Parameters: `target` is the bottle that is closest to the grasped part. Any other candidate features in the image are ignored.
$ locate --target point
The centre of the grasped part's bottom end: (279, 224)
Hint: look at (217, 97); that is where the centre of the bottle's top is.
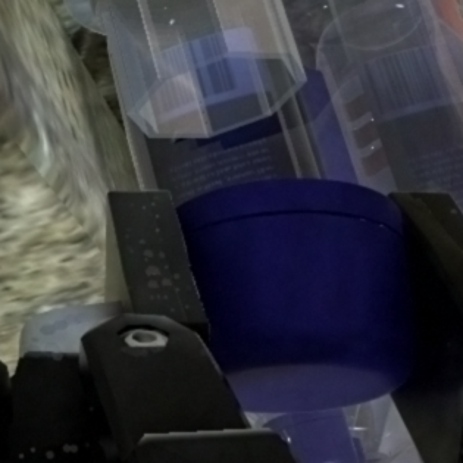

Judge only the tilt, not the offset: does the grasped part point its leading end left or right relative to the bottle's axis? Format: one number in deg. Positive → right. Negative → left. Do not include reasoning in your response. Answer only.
11
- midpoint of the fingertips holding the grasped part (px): (268, 270)
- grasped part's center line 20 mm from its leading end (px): (291, 385)
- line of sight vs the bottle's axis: 65°
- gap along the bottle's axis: 19 mm
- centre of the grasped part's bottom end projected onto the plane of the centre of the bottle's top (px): (239, 89)
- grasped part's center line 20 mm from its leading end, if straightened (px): (326, 381)
